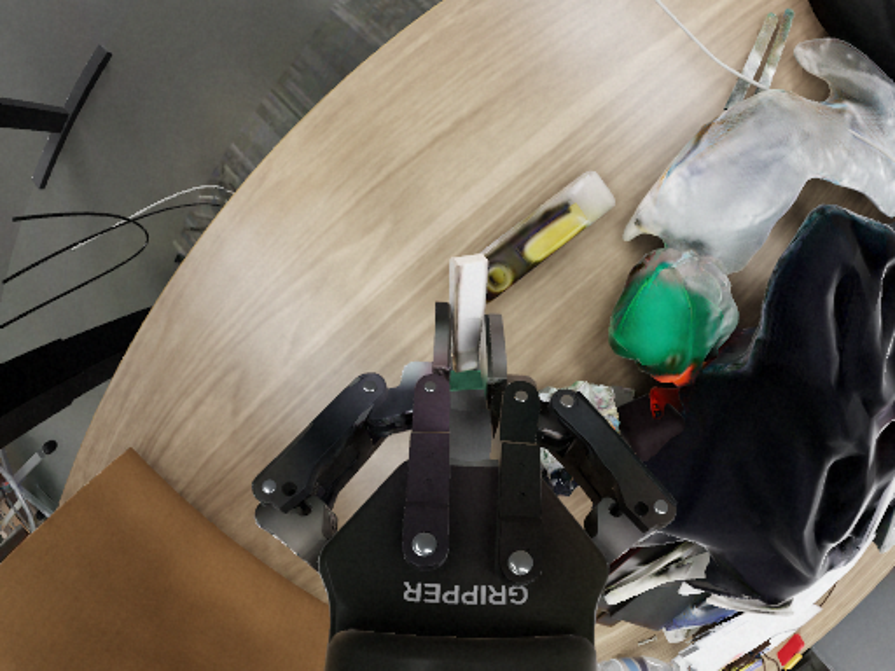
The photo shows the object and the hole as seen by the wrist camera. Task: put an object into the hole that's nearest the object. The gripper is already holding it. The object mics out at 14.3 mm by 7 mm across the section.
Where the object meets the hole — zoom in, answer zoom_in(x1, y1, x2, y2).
zoom_in(360, 260, 540, 440)
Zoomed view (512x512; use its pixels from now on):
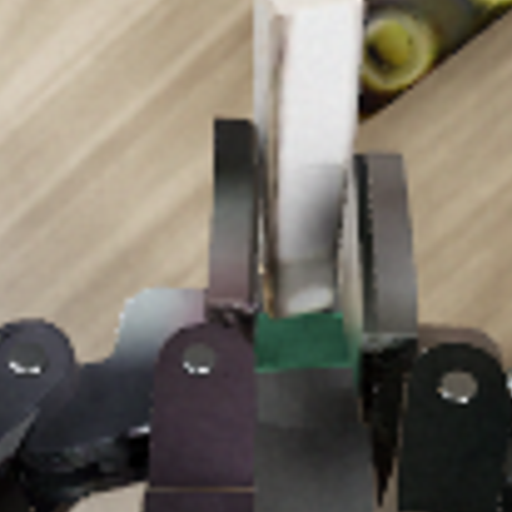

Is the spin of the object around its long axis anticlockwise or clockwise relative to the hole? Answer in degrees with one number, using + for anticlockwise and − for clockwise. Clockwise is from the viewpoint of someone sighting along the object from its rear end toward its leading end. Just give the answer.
18.1

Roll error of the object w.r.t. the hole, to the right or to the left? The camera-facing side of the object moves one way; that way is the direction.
Right

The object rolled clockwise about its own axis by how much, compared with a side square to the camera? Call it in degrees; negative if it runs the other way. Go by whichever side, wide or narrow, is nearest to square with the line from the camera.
-22.3

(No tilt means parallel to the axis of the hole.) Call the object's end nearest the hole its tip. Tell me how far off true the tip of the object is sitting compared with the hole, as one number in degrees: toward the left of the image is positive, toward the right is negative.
2.2°

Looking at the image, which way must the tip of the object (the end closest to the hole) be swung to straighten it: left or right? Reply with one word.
right

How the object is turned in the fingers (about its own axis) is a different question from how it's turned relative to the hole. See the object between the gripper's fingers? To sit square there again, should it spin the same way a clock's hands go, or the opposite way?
It should spin the same way as a clock's hands, by 20.7°.
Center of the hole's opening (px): [307, 340]
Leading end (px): [298, 305]
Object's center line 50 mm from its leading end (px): [309, 46]
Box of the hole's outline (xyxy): [251, 316, 364, 366]
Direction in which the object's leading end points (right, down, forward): [-0.01, 0.78, 0.63]
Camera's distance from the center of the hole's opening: 20.0 cm
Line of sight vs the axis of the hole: 45.8 degrees
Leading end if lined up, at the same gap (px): [307, 306]
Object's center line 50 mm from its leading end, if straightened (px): [296, 43]
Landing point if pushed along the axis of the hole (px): [298, 340]
